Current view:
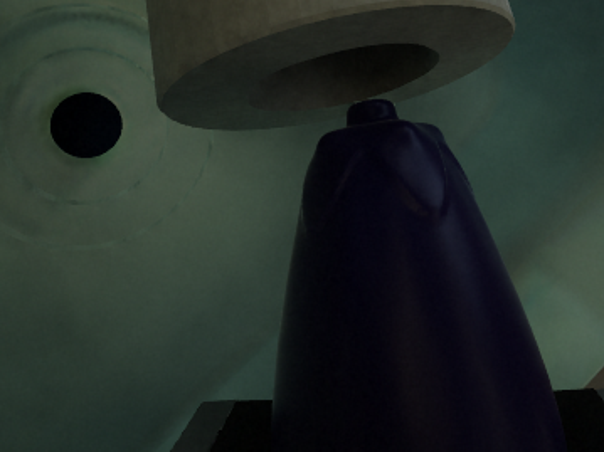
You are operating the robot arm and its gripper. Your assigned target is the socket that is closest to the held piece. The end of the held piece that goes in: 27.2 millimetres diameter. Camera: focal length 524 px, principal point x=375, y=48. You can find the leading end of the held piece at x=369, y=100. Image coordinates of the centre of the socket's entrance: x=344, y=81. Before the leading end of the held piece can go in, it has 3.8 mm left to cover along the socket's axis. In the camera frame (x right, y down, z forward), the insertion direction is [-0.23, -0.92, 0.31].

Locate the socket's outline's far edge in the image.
x=351, y=102

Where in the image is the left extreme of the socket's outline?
x=248, y=104

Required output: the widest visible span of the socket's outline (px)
197 px

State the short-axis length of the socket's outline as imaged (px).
53 px

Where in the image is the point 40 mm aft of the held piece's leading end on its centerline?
x=413, y=408

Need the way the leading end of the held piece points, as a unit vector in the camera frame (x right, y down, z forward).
[-0.14, -0.95, 0.27]

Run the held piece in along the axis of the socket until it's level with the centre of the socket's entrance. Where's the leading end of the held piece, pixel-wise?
x=363, y=76

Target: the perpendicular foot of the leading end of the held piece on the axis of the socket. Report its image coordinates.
x=350, y=105

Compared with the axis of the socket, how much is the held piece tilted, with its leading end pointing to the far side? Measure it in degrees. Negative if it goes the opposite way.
-2

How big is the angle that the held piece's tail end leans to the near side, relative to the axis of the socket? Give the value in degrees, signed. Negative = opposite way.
-2

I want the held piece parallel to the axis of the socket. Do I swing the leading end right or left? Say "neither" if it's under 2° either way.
Left

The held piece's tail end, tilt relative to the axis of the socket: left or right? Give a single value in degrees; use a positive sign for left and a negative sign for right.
+5
